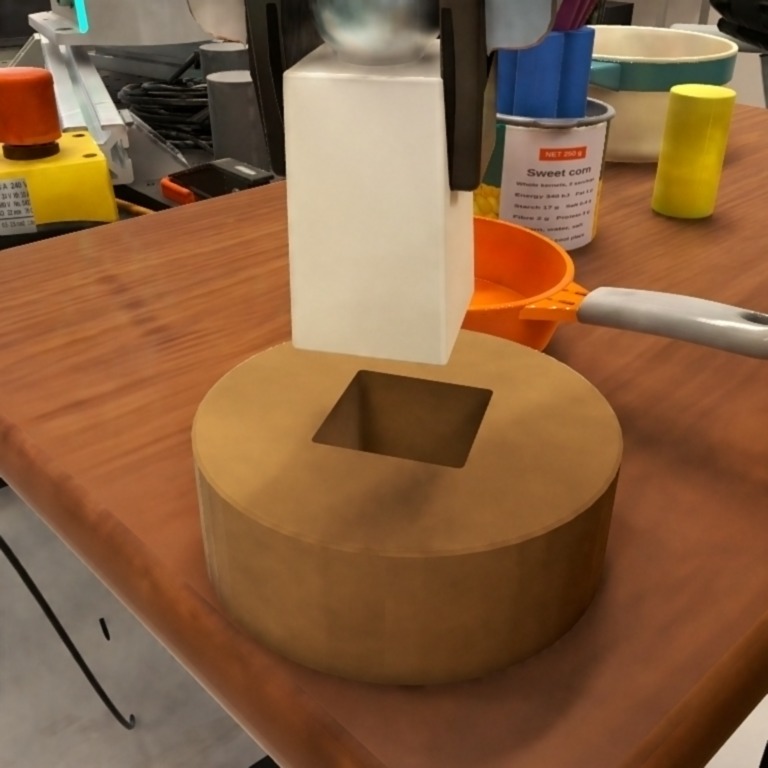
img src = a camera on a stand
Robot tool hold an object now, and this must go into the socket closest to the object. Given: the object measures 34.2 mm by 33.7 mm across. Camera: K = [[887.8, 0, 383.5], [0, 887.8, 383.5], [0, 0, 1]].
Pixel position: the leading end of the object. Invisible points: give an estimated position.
(387, 319)
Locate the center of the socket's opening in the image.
(406, 414)
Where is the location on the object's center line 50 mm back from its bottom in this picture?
(381, 93)
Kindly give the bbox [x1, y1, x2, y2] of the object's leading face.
[291, 277, 475, 368]
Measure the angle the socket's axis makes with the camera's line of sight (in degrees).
58°
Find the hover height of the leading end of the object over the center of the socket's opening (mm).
24.6 mm
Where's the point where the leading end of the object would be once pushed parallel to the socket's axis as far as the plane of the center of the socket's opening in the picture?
(386, 412)
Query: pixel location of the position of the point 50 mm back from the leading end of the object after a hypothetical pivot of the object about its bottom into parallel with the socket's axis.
(390, 88)
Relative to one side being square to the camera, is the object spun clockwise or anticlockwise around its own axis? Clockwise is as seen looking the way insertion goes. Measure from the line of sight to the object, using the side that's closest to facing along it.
Clockwise
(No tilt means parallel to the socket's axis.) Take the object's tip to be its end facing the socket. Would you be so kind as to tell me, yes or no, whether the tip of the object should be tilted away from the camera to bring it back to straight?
No
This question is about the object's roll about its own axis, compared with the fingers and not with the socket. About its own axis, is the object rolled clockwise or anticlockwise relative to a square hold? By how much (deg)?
0°
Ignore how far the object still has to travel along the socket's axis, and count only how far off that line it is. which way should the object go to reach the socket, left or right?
right
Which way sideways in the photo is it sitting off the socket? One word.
left
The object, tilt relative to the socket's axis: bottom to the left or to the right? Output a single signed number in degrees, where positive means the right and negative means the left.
2
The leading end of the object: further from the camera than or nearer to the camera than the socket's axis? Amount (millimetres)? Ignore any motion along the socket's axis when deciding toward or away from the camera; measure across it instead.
Further, 0.6 mm
